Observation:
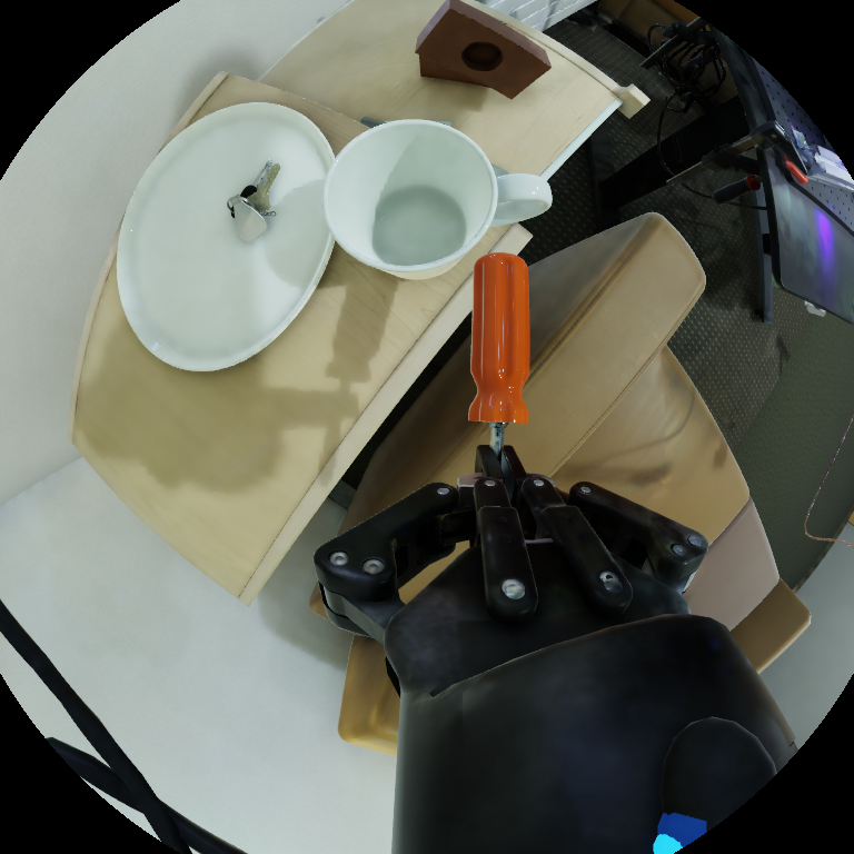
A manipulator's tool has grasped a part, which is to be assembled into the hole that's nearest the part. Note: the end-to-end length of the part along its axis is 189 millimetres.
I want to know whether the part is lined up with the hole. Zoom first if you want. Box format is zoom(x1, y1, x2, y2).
zoom(270, 0, 800, 530)
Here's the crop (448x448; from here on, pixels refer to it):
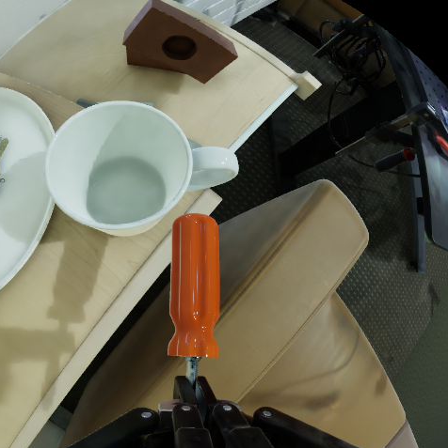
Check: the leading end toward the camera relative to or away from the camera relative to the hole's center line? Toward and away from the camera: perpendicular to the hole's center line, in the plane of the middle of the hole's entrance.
Away
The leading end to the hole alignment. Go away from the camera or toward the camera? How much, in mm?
Toward, 9.1 mm
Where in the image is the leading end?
[195, 220]
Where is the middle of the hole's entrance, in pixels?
[179, 48]
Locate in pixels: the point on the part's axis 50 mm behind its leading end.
[194, 296]
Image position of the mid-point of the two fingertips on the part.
[188, 389]
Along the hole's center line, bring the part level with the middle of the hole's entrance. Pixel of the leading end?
[182, 54]
